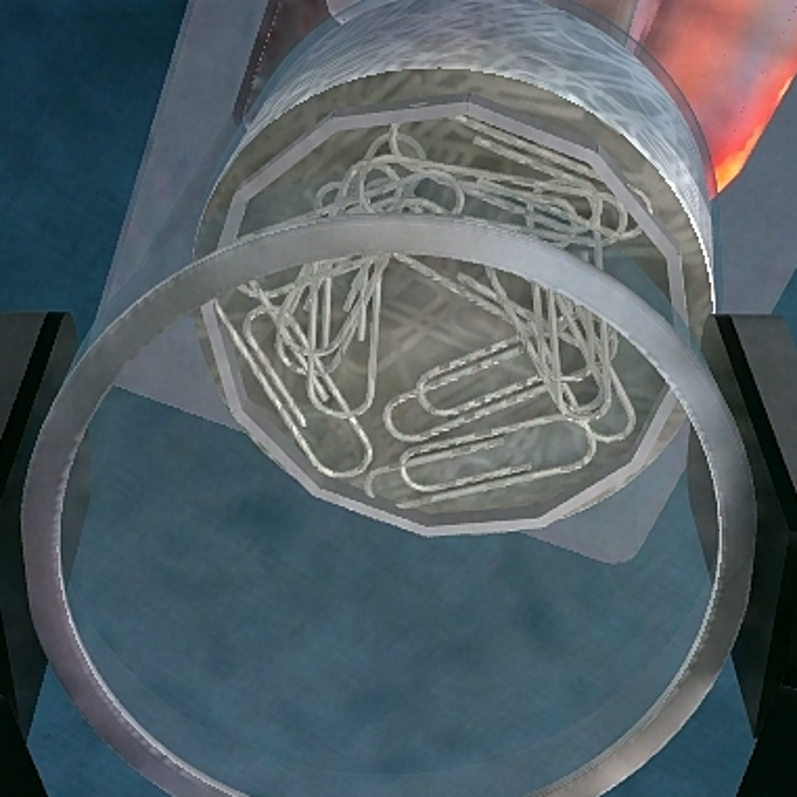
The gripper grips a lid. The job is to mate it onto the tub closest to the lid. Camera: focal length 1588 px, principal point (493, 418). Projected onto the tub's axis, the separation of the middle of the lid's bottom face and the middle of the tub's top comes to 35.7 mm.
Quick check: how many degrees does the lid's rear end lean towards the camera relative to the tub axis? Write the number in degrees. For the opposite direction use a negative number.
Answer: 8.5
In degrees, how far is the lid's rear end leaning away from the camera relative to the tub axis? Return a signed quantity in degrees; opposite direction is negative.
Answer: -8.5
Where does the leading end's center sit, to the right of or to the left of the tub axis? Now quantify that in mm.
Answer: left, 0.9 mm
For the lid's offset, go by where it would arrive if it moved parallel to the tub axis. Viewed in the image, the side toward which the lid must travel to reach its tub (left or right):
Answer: Right
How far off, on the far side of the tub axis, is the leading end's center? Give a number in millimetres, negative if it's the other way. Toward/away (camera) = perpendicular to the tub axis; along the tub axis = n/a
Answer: -2.7
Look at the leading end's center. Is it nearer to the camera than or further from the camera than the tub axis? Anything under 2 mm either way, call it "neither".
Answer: nearer
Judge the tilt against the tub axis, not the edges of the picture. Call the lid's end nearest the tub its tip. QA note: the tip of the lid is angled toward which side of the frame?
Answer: Left
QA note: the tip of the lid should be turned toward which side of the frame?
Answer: Right
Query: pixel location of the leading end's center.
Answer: (393, 500)
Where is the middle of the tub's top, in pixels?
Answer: (444, 337)
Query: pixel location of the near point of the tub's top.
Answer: (504, 108)
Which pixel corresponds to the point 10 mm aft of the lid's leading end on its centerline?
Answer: (394, 556)
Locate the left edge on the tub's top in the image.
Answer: (202, 273)
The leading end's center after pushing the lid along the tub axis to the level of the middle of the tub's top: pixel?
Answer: (442, 314)
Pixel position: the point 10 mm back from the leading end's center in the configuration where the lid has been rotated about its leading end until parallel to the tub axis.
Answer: (375, 567)
